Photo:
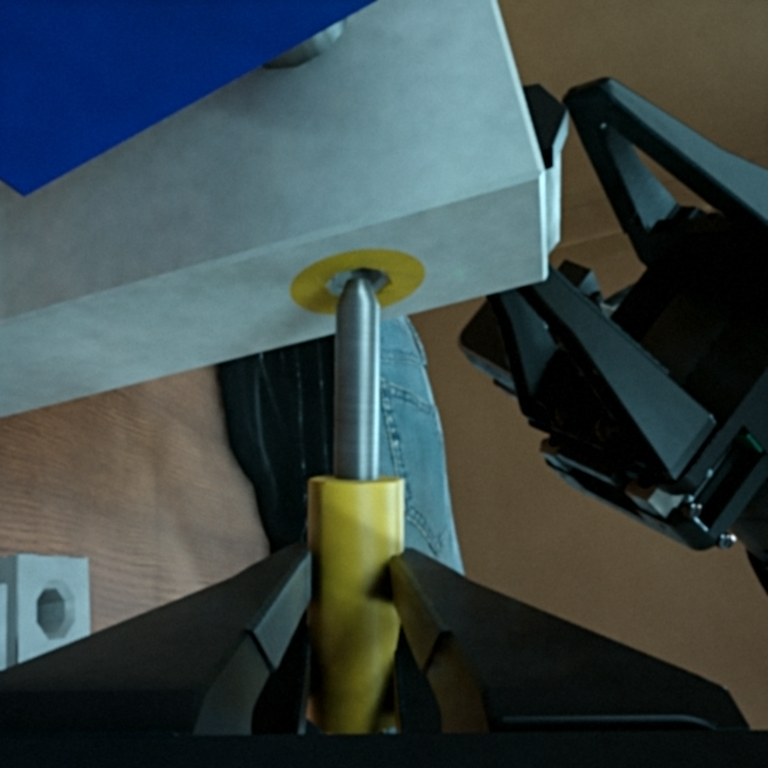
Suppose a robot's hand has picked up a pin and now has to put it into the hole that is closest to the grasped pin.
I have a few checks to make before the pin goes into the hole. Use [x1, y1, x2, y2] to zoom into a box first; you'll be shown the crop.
[180, 200, 440, 460]
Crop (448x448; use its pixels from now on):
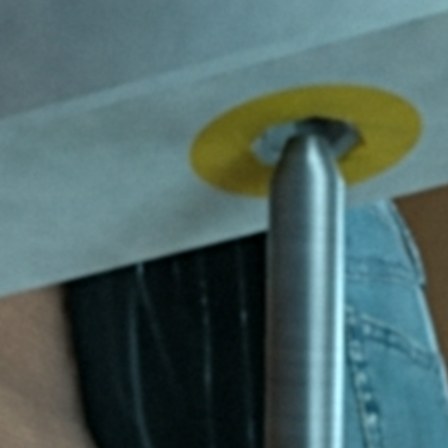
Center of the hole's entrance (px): (306, 145)
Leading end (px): (306, 137)
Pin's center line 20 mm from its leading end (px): (305, 325)
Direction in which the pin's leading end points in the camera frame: [0.00, -1.00, 0.05]
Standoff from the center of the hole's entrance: 1 mm
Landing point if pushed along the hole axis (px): (304, 125)
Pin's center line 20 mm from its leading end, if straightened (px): (336, 313)

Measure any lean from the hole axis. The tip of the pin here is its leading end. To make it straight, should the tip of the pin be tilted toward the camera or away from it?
The tip should be tilted 15° away from the camera.

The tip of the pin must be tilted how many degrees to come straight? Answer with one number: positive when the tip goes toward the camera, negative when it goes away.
-15°

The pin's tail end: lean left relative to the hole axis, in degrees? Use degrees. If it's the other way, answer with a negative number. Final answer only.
10

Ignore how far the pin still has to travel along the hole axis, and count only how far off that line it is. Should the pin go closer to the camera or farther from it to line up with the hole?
Farther
